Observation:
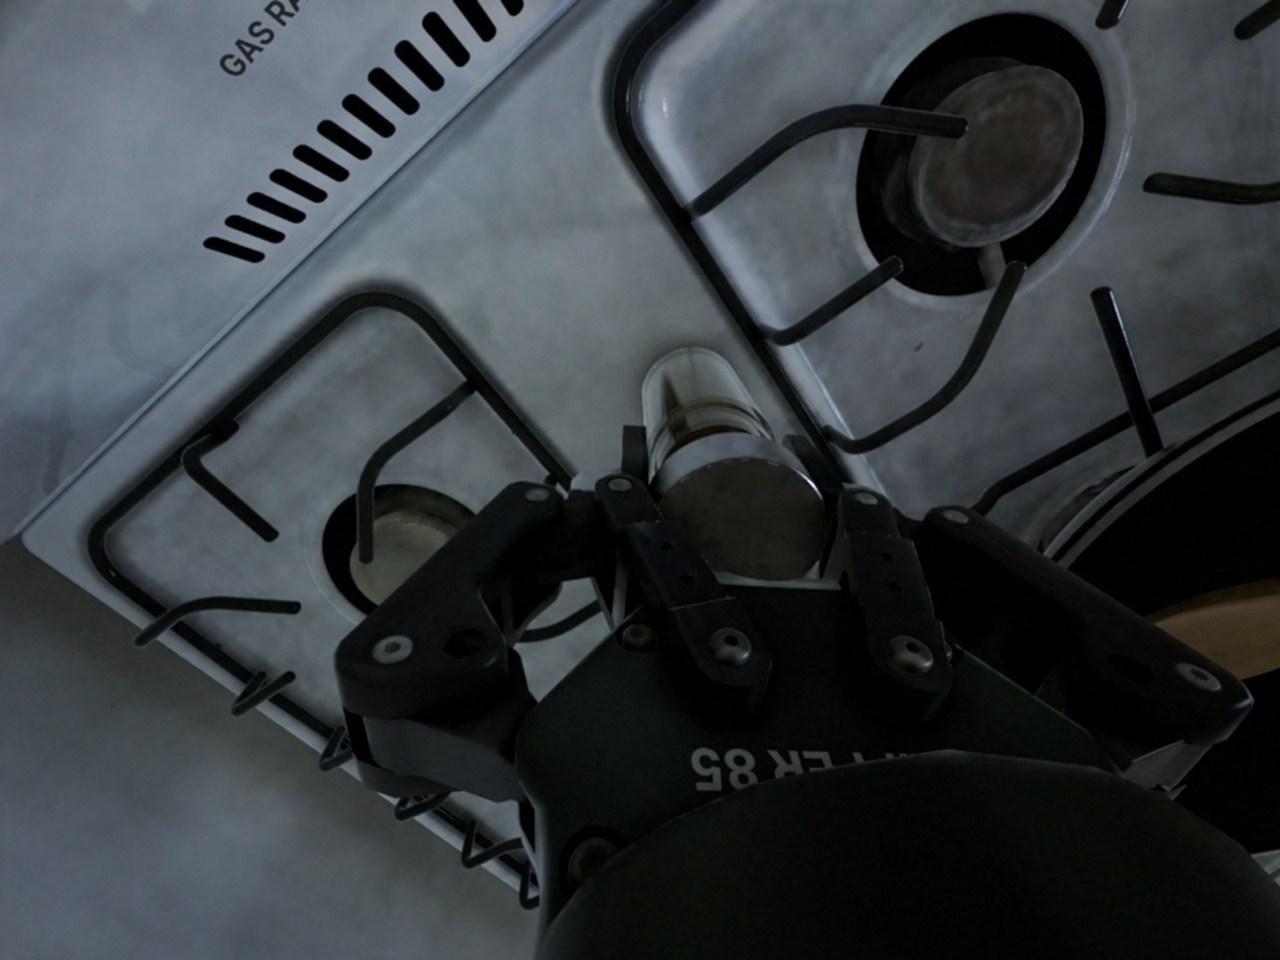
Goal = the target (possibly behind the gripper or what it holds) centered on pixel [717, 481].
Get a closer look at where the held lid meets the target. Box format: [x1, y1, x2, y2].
[540, 310, 850, 620]
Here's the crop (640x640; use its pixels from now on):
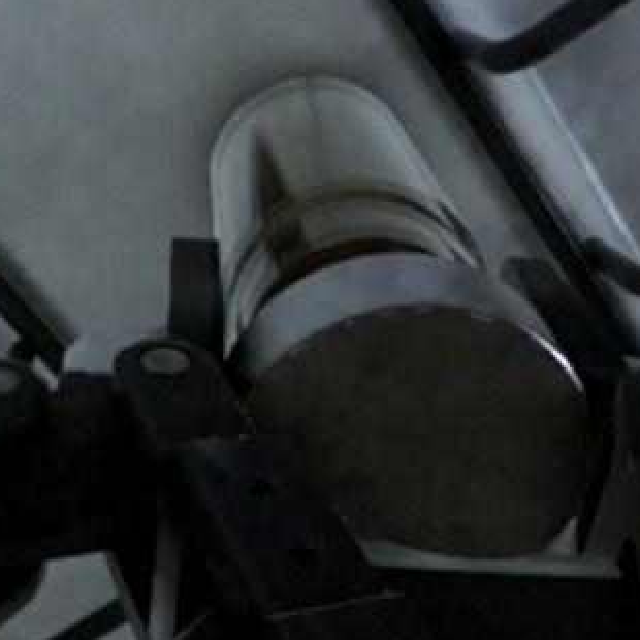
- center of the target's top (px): [365, 353]
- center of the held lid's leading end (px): [386, 411]
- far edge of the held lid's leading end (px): [427, 543]
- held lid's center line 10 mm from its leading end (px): [400, 455]
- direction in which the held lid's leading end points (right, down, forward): [-0.03, -0.47, 0.88]
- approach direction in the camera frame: [-0.01, -0.43, 0.90]
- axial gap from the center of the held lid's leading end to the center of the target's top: 20.7 mm
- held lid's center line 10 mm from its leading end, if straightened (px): [398, 452]
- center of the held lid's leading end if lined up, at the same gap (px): [387, 423]
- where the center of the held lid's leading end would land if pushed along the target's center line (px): [364, 343]
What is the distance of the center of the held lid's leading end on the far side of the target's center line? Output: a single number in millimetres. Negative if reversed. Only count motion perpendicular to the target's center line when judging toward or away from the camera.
-1.7
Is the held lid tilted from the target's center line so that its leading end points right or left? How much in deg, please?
0°
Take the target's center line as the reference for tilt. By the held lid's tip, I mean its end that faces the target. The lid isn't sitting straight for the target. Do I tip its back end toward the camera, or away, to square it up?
Toward
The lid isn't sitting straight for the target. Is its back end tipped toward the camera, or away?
Away
